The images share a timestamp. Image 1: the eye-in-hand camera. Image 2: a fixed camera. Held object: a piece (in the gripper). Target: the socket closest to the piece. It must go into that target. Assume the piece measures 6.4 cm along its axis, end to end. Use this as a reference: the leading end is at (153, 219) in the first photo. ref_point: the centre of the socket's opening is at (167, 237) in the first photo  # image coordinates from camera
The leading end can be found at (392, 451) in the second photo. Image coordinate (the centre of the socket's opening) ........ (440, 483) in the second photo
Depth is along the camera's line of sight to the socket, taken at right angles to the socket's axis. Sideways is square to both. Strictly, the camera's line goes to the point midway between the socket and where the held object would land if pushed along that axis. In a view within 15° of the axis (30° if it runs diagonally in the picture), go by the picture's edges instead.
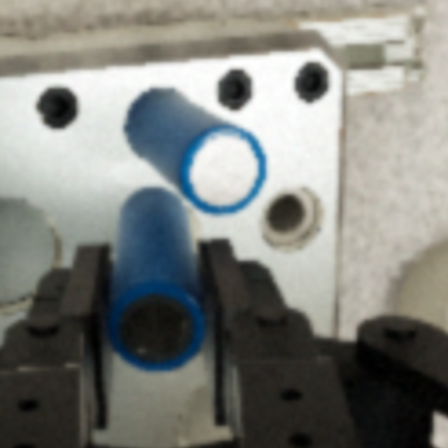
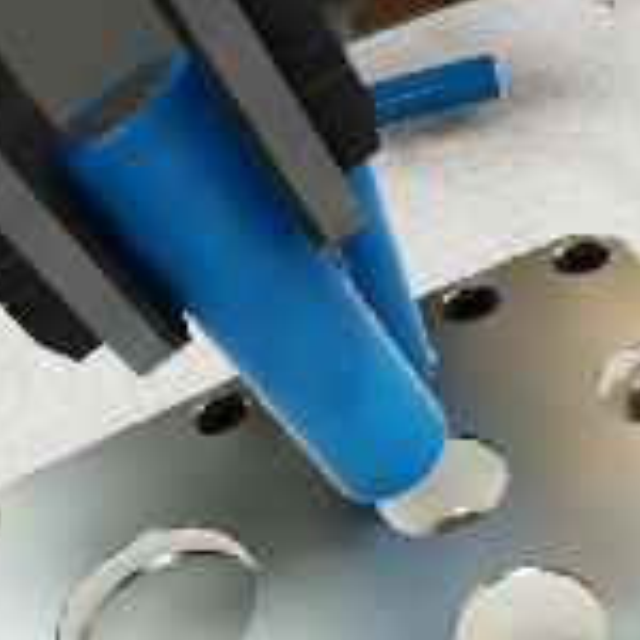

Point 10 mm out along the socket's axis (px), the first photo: (177, 249)
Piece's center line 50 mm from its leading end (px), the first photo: (155, 298)
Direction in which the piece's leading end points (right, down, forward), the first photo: [0.01, -0.35, 0.94]
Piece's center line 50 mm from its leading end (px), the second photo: (187, 189)
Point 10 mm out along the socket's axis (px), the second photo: (422, 431)
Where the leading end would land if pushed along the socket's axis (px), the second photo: (398, 468)
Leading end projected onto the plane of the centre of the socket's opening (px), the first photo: (150, 215)
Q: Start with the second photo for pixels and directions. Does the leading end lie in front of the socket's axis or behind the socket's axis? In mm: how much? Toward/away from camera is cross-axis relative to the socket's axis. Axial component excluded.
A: Behind, 6.0 mm
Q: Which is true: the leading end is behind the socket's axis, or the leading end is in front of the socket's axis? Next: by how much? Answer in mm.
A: Behind, 6.0 mm
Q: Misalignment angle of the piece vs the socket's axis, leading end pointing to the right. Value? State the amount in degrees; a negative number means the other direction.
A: +14
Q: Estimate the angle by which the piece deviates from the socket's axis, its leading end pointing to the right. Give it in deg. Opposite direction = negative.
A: +14
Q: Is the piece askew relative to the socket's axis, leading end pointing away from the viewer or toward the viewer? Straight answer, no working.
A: Away
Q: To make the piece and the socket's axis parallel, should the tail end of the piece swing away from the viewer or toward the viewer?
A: Away
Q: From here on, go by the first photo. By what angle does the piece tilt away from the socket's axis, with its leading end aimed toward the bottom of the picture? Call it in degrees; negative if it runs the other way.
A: -1
